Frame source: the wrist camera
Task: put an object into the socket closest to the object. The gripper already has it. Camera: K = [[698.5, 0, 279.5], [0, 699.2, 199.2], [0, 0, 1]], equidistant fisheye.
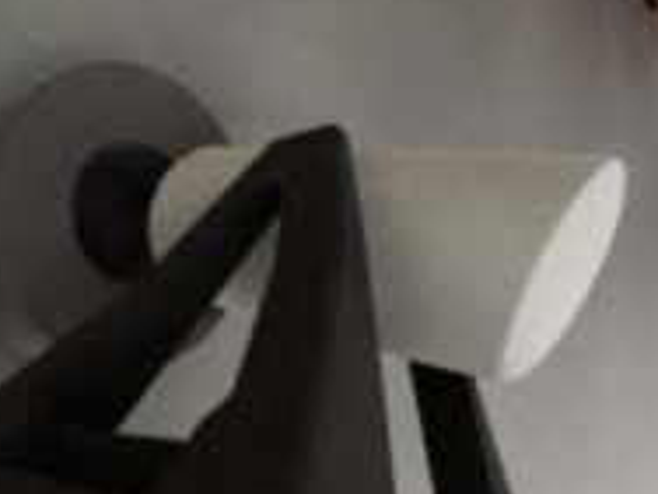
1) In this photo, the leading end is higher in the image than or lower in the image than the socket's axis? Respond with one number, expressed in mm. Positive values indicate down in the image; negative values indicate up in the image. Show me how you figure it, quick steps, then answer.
Leading end at x=211, y=223, socket at x=135, y=212
Gap along the axis ≈ 20.2 mm
Pushed straight in, it lands at x=158, y=230
Its miss has a component of 21.4 px down in the image
Scale that way ≈ 4.14 px/mm
Offset = 21.4 / 4.14 = 5.2 mm
Final answer: 5.2

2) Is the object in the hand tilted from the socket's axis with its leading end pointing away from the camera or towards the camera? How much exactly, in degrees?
Away, 4°

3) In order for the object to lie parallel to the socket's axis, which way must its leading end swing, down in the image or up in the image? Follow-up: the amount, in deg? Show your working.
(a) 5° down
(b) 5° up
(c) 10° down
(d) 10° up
Leading end at x=211, y=223
50 mm back along its center line: x=387, y=249
If it were straight, that would be at x=396, y=197
The difference has a component of 49.0 px down in the image
At about 5.82 px/mm, that's 49.0 / 5.82 = 8.4 mm
Its rear end leans asin(8.4 / 50) = 10° that way, so its leading end points up in the image
Final answer: c

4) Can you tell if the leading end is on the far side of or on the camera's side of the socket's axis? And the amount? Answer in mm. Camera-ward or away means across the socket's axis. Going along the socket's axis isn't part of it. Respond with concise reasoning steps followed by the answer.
Leading end at x=211, y=223, socket at x=135, y=212
Gap along the axis ≈ 20.2 mm
Pushed straight in, it lands at x=158, y=230
Its miss has a component of 20.1 px away from the camera
Scale that way ≈ 3.38 px/mm
Offset = 20.1 / 3.38 = 5.9 mm
Final answer: Far side, 5.9 mm

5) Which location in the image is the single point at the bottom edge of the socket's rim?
x=147, y=285

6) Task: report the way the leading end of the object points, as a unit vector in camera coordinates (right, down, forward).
[-0.67, -0.06, 0.74]

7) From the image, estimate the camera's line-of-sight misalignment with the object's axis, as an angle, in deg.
37°

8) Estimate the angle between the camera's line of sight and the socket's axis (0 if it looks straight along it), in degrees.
34°

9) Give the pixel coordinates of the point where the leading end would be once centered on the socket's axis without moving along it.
x=186, y=203
